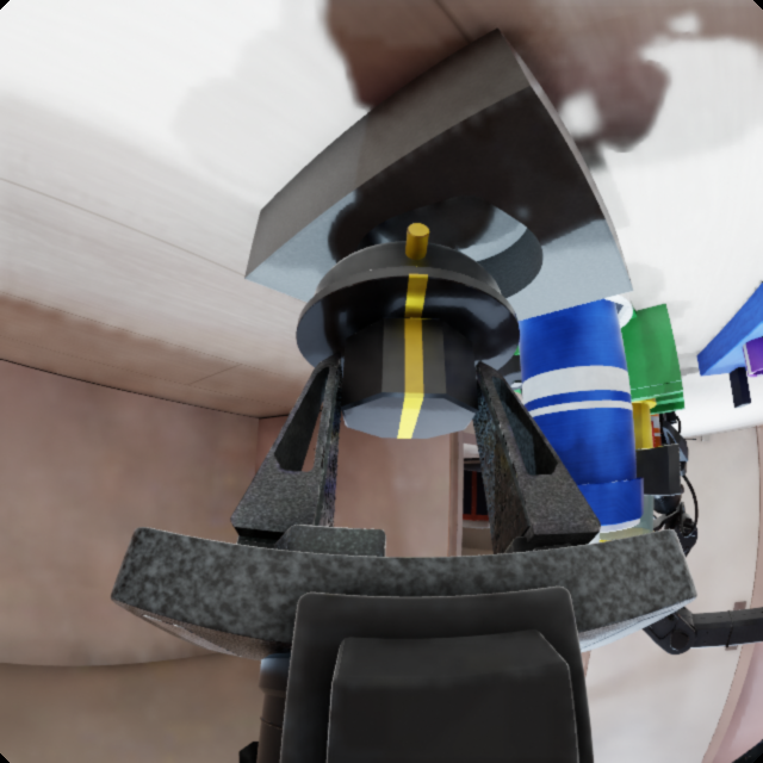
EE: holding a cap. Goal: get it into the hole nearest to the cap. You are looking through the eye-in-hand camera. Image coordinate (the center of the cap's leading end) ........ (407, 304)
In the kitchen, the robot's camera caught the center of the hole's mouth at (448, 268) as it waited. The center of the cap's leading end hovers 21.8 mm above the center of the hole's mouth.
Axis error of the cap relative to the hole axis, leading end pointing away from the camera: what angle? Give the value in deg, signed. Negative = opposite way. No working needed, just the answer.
10

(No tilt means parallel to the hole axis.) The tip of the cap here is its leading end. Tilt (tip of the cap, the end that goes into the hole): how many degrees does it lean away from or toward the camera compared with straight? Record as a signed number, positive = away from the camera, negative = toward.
10°

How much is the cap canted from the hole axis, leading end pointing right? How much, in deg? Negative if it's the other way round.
-1

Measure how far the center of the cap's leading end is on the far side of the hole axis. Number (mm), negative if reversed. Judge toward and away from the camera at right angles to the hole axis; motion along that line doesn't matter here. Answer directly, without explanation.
-9.9

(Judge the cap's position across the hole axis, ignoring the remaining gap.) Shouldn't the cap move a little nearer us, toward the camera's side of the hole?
No

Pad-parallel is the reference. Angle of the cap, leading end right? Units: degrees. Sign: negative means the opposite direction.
0
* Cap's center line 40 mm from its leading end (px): (408, 403)
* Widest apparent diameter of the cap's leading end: 179 px
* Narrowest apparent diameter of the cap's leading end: 109 px
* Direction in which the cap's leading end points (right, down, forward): [0.03, -0.91, 0.42]
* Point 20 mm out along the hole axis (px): (451, 310)
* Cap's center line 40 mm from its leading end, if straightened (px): (406, 409)
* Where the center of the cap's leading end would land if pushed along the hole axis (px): (407, 256)
